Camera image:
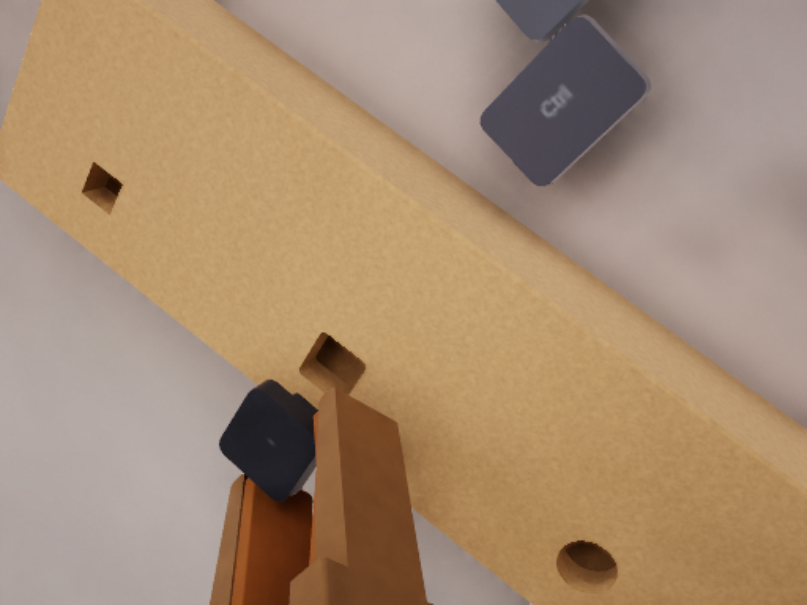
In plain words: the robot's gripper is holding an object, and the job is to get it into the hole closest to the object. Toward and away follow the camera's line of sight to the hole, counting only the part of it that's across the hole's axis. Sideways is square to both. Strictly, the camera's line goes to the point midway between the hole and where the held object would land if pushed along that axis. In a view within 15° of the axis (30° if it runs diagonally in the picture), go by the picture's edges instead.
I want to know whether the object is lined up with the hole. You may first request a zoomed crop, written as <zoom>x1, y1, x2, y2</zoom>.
<zoom>240, 340, 430, 530</zoom>
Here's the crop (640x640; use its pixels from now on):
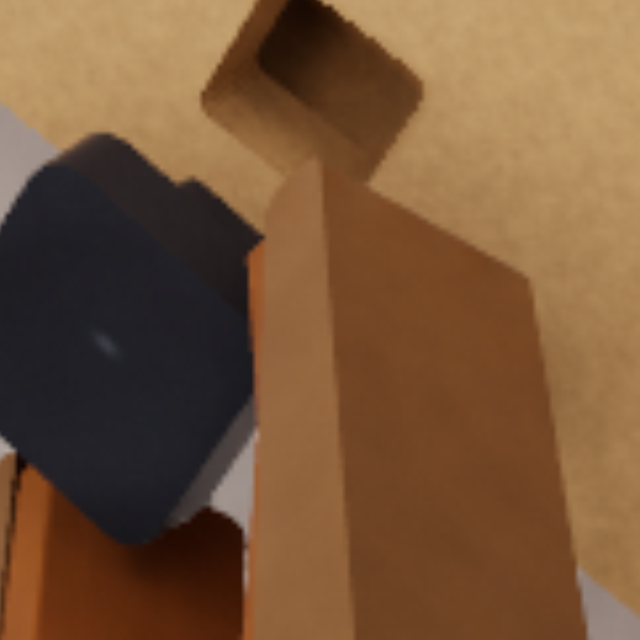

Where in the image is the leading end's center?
(210, 281)

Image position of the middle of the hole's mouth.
(310, 95)

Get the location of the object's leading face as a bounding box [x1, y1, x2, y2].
[115, 170, 310, 391]

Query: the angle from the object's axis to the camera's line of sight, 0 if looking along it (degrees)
36°

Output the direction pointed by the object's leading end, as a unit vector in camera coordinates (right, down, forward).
[0.39, -0.18, 0.90]

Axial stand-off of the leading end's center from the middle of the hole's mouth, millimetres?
11.5 mm

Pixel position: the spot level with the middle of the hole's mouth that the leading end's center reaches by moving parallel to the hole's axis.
(307, 194)

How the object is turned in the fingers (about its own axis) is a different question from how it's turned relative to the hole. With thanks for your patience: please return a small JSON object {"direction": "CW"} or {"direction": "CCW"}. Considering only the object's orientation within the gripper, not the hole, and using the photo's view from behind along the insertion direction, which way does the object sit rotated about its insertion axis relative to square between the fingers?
{"direction": "CCW"}

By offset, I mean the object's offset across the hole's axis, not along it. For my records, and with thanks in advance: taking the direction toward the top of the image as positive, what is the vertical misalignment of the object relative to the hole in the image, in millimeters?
-4.1 mm

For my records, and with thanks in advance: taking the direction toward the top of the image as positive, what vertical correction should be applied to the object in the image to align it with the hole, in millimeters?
+4.1 mm

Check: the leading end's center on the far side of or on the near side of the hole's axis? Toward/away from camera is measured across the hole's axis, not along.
far side

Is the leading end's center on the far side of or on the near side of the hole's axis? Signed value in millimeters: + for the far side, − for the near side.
4.5

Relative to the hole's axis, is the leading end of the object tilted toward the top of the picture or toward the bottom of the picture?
down

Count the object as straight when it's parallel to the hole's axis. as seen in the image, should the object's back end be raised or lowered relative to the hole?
it should be lowered.

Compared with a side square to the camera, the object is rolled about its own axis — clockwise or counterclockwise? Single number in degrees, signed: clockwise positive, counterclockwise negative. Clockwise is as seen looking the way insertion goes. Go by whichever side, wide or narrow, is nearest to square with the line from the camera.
-21
